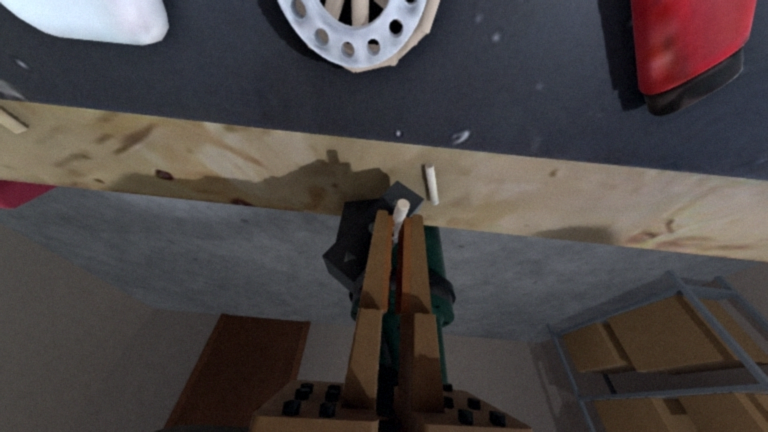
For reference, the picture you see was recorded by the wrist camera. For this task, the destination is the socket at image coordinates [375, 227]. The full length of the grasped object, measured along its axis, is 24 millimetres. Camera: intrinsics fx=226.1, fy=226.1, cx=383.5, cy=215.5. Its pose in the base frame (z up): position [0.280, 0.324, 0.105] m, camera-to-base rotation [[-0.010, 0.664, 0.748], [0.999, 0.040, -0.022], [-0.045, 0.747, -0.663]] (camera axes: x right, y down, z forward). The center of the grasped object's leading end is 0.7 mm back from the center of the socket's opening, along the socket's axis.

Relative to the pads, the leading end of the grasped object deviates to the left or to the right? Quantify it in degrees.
0°
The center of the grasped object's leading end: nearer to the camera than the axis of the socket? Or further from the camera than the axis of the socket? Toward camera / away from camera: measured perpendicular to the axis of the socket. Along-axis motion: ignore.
Nearer
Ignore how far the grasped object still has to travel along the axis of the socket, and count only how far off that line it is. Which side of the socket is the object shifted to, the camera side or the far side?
The camera side, 0.8 mm.
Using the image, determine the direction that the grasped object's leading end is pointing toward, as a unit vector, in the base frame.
[0.98, -0.12, -0.16]
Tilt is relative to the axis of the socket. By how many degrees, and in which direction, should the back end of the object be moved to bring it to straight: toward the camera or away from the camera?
3°, toward the camera
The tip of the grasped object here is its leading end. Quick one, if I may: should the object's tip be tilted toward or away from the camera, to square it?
Away
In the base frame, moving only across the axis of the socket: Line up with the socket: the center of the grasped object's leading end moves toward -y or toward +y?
-y
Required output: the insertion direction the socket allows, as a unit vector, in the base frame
[0.97, -0.11, -0.21]
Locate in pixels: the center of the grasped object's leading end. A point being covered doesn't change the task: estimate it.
[393, 233]
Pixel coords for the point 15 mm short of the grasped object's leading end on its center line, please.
[399, 216]
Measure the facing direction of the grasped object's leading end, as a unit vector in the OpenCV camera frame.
[-0.12, 0.53, 0.84]
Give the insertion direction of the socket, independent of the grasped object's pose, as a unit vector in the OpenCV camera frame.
[-0.11, 0.48, 0.87]
